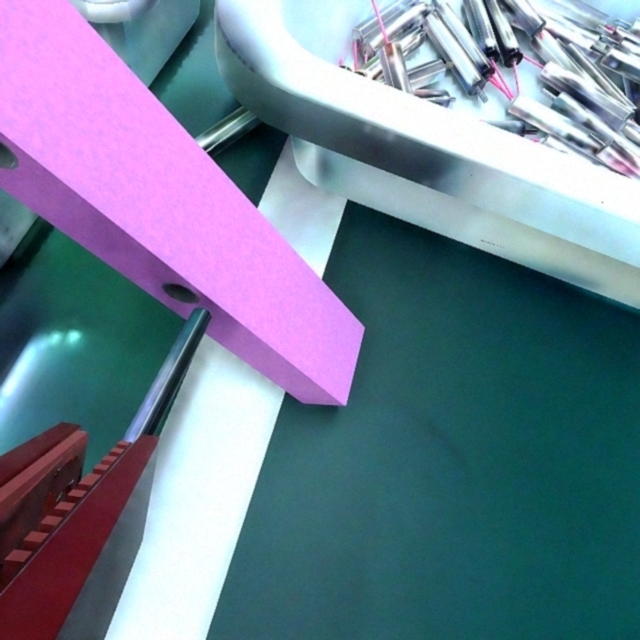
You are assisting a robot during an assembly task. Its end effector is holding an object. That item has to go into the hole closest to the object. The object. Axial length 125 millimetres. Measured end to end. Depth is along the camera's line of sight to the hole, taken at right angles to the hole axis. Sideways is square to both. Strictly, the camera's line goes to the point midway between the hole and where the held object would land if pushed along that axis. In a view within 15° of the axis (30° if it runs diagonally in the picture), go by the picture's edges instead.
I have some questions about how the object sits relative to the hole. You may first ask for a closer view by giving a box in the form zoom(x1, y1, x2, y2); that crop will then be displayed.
zoom(120, 250, 290, 420)
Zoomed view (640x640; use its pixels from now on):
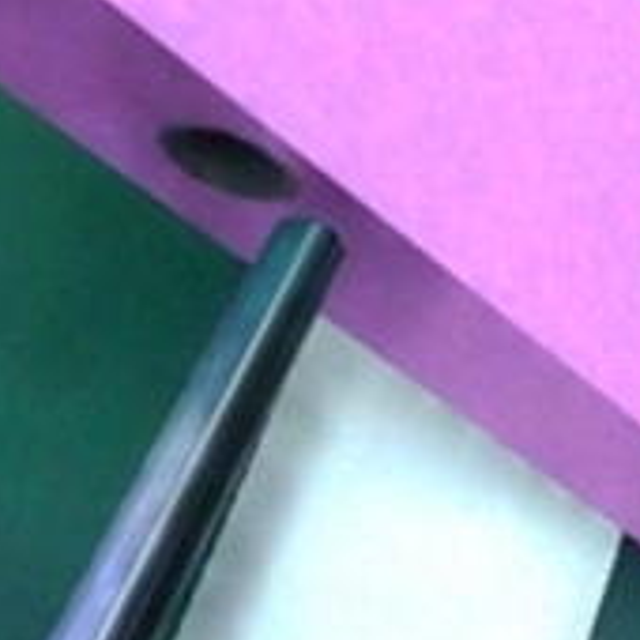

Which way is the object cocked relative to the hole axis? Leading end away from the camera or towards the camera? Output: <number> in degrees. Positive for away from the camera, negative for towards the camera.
13

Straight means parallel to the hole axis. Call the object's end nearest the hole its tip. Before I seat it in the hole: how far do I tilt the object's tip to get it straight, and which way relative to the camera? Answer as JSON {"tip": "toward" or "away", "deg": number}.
{"tip": "toward", "deg": 13}

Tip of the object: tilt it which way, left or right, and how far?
4° to the left

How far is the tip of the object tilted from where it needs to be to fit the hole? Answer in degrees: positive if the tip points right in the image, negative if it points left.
+4°

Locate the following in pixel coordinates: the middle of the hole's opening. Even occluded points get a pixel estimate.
x=229, y=164

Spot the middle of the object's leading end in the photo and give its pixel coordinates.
x=315, y=232

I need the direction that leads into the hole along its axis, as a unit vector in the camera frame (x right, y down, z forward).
[0.25, -0.86, 0.44]

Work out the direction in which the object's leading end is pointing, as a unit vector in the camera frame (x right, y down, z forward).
[0.22, -0.74, 0.63]

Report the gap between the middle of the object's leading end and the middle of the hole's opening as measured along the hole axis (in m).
0.0032 m

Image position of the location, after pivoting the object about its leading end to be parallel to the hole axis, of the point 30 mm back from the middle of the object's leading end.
x=149, y=628

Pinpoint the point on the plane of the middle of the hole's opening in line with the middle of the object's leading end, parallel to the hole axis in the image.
x=331, y=194

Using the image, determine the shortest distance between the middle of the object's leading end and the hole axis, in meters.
0.0077 m
